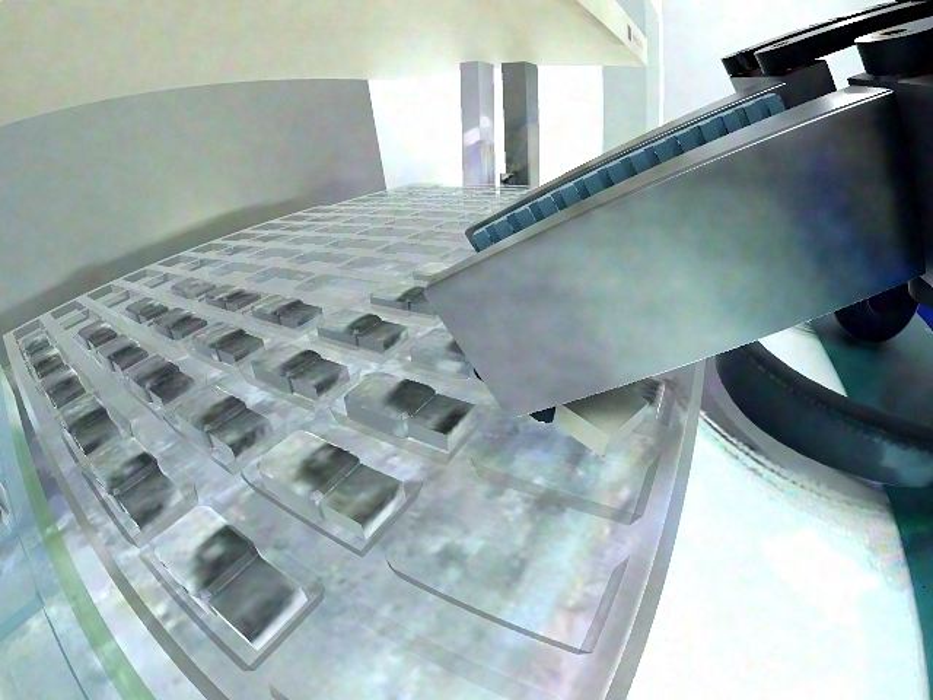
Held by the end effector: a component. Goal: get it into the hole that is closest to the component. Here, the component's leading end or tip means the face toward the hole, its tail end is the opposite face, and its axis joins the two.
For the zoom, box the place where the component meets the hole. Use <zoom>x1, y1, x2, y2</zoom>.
<zoom>370, 280, 750, 660</zoom>
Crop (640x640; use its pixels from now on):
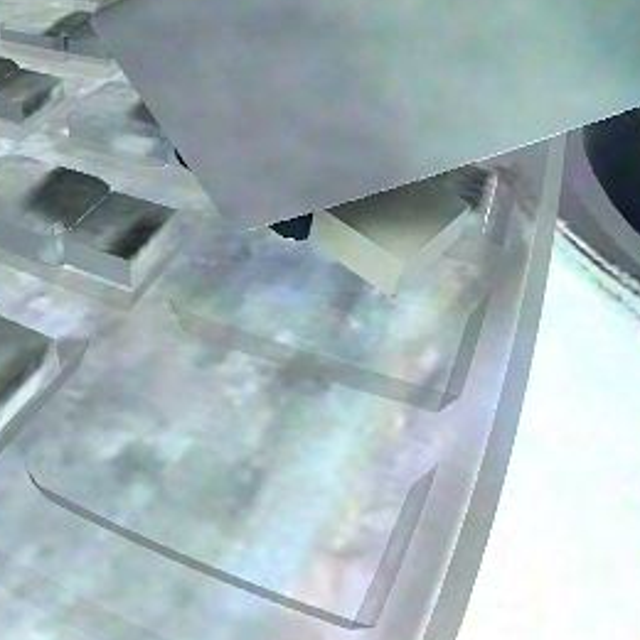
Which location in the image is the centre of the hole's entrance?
(334, 295)
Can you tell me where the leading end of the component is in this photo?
(309, 201)
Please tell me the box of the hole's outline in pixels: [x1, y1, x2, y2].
[162, 214, 493, 396]
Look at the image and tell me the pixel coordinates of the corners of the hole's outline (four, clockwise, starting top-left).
(235, 214), (493, 281), (460, 396), (162, 303)
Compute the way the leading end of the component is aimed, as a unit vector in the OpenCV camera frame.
[-0.05, 0.83, 0.56]
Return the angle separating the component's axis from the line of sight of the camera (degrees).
51
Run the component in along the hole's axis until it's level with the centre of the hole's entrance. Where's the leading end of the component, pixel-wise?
(300, 302)
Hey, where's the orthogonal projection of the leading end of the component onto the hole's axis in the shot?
(346, 194)
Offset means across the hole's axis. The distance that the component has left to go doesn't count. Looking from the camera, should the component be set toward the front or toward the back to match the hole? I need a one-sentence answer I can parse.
It should be set toward the back.
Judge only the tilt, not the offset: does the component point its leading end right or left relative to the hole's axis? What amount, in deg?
7° left
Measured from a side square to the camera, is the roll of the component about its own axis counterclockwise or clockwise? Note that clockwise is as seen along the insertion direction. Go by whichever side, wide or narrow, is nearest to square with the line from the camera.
Clockwise
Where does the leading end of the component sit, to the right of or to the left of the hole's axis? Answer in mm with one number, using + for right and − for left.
-3.8
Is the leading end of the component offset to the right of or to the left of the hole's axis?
Left
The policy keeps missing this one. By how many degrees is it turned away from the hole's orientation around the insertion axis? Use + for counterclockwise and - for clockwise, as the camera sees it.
-19°
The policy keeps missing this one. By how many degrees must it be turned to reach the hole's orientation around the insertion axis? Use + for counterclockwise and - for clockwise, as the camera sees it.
19°
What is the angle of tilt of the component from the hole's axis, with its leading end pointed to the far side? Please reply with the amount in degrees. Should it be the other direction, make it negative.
4
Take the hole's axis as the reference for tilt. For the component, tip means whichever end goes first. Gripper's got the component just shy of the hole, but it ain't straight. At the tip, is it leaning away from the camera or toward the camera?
Away
